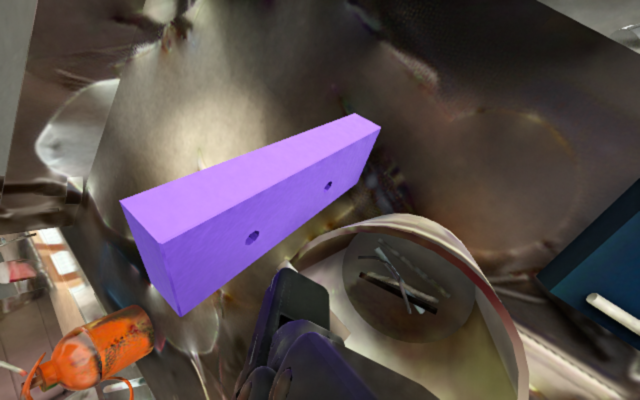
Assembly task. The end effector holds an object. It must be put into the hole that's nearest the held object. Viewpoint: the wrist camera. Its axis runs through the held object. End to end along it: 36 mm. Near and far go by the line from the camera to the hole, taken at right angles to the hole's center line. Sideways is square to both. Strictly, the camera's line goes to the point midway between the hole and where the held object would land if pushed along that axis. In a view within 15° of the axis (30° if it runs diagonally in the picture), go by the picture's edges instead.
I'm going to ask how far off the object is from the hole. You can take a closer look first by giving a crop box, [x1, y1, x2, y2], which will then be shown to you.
[220, 190, 320, 290]
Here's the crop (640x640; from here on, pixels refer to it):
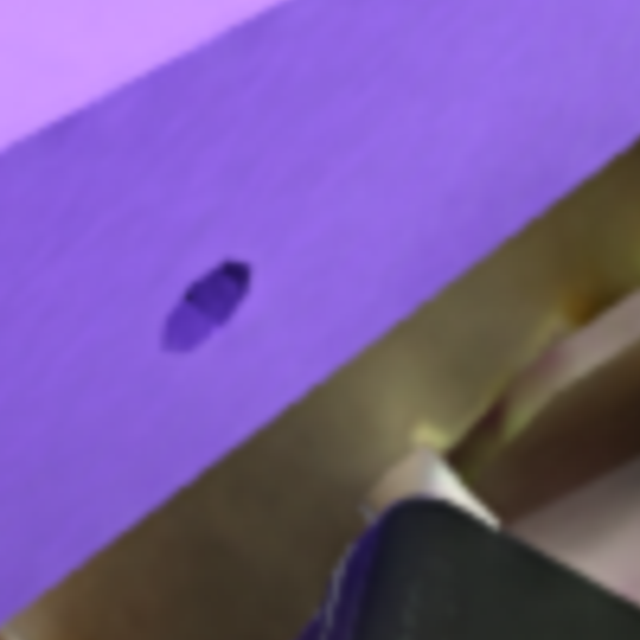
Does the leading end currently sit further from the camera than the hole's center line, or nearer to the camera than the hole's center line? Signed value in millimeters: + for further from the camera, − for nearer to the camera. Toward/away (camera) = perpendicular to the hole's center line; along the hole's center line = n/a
2
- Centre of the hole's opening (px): (207,307)
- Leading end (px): (395,478)
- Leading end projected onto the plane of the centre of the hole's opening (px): (212,318)
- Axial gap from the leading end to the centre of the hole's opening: 17 mm
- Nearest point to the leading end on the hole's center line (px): (392,469)
